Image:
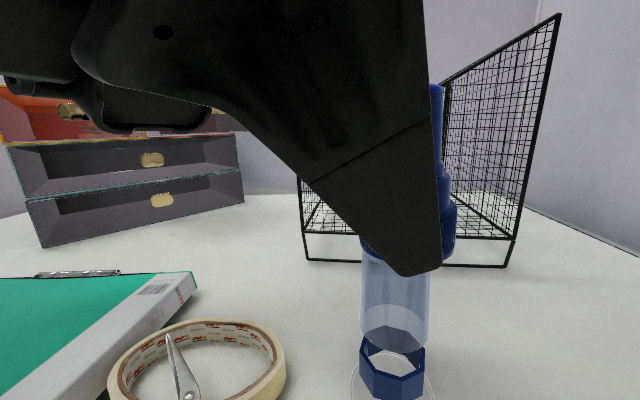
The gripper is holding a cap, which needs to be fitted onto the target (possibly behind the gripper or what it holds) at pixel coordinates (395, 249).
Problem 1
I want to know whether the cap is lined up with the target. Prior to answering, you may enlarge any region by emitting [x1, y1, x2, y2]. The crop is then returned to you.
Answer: [360, 180, 500, 320]
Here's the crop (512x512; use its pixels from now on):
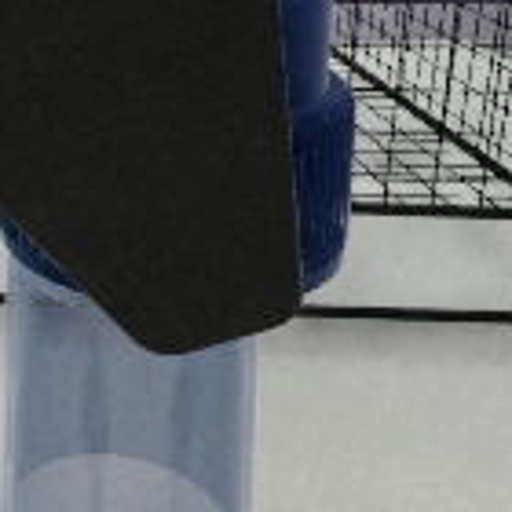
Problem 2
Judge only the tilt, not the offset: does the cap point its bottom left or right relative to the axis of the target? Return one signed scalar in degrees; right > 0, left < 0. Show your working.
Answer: Bottom at [162, 230]
10 mm back along its center line: [164, 121]
If it were straight, that would be at [167, 121]
The difference has a component of 2.8 px left
At about 12.63 px/mm, that's 2.8 / 12.63 = 0.2 mm
Its top leans asin(0.2 / 10) = 1° that way, so its bottom points right
So: 1
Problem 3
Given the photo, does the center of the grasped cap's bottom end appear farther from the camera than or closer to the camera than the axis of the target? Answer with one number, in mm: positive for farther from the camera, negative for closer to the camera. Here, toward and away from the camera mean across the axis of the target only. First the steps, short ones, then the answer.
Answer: Bottom at [162, 230], target at [130, 253]
Gap along the axis ≈ 0.9 mm
Pushed straight on, it lands at [161, 240]
Its miss has a component of 15.5 px farther from the camera
Scale that way ≈ 5.16 px/mm
Offset = 15.5 / 5.16 = 3.0 mm
So: 3.0
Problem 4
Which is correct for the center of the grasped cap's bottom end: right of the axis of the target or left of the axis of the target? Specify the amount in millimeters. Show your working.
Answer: Bottom at [162, 230], target at [130, 253]
Gap along the axis ≈ 0.9 mm
Pushed straight on, it lands at [161, 240]
Its miss has a component of 30.7 px right
Scale that way ≈ 12.28 px/mm
Offset = 30.7 / 12.28 = 2.5 mm
So: 2.5 mm right
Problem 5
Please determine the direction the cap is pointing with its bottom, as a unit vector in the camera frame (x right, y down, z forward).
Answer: [0.07, 0.96, 0.26]
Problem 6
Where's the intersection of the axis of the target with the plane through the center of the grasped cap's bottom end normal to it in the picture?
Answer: [130, 243]
